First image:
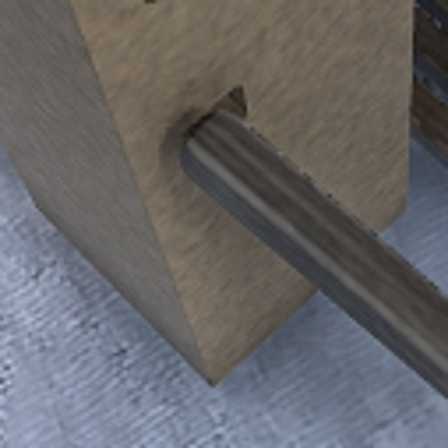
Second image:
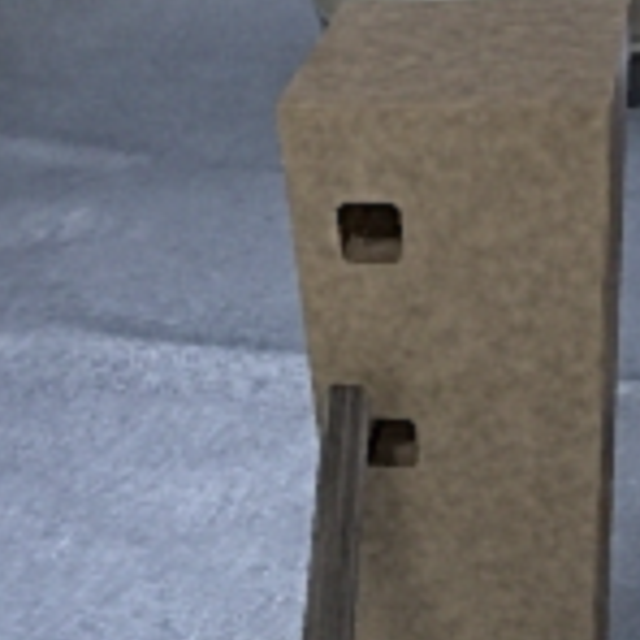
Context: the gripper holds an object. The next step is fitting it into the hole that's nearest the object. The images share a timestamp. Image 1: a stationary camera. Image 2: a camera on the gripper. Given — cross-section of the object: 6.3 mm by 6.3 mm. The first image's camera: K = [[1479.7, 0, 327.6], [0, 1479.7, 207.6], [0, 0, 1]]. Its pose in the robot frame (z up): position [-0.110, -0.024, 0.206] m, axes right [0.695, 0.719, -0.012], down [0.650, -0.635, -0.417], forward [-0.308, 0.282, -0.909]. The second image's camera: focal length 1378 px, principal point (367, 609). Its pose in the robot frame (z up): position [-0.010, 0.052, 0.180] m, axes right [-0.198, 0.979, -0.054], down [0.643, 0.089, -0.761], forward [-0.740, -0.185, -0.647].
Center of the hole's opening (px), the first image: (215, 125)
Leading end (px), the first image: (193, 129)
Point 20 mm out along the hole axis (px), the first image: (351, 252)
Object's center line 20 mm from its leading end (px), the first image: (351, 265)
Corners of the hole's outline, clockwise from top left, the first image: (180, 132), (241, 80), (248, 117), (190, 168)
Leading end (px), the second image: (347, 394)
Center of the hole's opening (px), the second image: (388, 442)
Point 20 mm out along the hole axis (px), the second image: (360, 526)
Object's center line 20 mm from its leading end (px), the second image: (338, 509)
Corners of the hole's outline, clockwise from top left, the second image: (357, 416), (415, 418), (419, 468), (362, 465)
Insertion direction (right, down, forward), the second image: [0.20, -0.64, 0.74]
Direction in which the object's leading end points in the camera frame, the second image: [0.05, -0.83, 0.56]
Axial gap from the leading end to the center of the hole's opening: 3 mm
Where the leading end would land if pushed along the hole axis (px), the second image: (352, 382)
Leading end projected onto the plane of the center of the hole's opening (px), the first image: (171, 108)
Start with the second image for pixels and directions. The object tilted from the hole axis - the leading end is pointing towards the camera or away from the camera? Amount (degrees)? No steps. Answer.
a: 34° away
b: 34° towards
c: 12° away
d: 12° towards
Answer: d
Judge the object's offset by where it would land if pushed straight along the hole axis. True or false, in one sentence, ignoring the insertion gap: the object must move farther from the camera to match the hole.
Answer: True, it must move farther from the camera.
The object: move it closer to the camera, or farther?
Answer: Farther
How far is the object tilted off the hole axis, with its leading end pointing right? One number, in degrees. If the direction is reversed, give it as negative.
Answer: -12
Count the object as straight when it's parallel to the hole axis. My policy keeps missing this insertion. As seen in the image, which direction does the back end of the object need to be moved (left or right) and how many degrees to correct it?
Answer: Left, 12 degrees
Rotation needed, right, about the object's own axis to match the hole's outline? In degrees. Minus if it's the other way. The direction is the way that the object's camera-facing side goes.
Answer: -10
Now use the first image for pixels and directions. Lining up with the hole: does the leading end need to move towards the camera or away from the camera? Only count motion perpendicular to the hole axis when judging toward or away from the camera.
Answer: Away
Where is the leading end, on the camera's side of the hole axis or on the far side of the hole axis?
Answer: Camera's side
